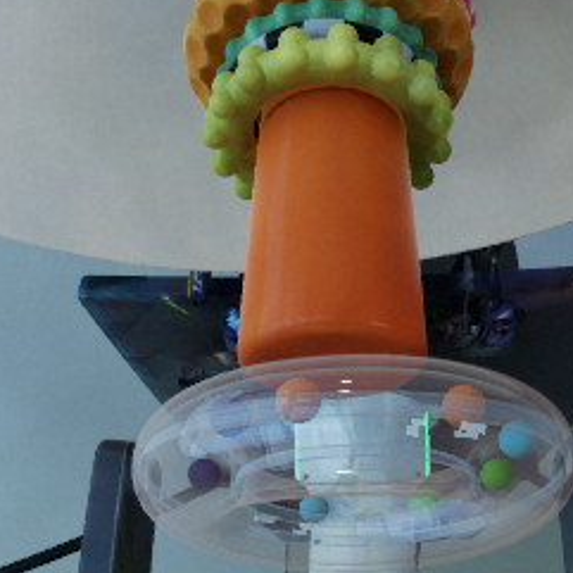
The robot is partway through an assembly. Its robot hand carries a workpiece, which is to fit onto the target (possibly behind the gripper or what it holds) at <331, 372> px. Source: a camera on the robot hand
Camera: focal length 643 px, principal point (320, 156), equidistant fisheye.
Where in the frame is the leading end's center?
(354, 438)
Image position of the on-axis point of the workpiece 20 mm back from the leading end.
(355, 533)
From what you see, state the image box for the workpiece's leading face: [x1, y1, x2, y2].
[167, 345, 541, 493]
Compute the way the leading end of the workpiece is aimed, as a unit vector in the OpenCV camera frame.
[0.01, -0.67, 0.74]
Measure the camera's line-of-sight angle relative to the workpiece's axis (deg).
67.4 degrees
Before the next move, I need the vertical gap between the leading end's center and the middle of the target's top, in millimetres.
14 mm
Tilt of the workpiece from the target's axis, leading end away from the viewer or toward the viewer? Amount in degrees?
away, 6.0 degrees
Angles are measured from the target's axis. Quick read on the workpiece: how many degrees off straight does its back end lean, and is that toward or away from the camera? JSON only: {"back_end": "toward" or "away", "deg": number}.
{"back_end": "toward", "deg": 6.0}
